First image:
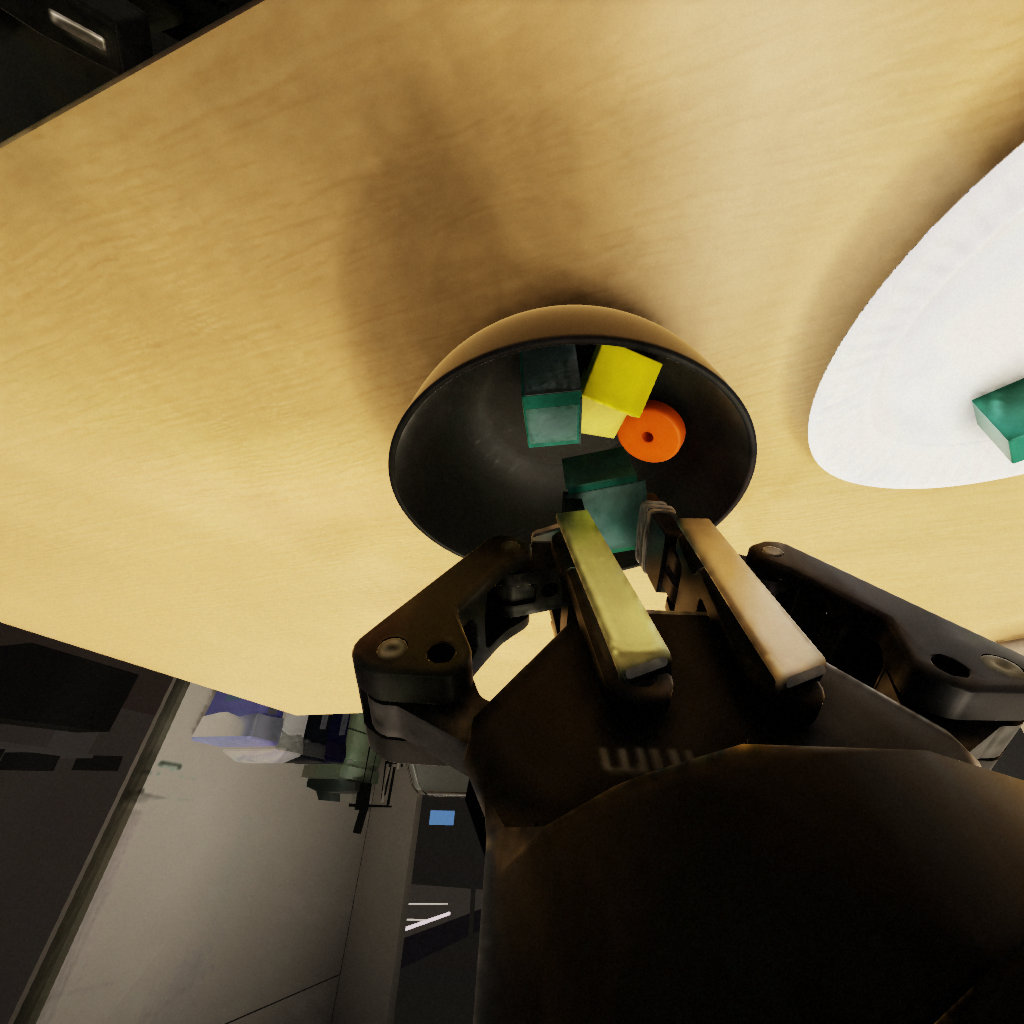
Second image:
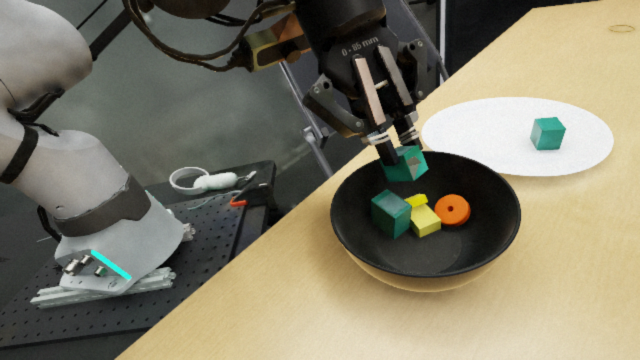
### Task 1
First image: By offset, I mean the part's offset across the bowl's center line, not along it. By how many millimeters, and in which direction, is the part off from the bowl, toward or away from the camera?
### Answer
18.1 mm toward the camera
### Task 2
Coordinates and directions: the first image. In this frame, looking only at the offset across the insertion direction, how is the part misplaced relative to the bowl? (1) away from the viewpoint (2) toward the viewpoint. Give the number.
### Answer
2
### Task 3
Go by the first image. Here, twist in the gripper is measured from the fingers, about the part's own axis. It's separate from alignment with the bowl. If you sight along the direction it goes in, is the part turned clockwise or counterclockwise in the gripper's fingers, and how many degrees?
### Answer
Counterclockwise, 14.0 degrees
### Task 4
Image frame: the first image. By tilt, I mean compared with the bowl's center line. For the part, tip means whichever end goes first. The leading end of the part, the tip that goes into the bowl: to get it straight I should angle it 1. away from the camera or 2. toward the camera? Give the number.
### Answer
2
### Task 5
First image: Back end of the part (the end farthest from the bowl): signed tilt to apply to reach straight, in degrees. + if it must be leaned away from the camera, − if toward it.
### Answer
23.9°
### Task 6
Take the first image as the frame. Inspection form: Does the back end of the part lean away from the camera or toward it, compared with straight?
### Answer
The back end leans 23.9° toward the camera.
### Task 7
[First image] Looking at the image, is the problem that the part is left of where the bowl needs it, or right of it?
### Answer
It's right of it.
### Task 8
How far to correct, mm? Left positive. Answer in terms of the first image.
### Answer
15.3 mm
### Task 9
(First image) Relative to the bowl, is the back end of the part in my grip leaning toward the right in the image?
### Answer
Yes
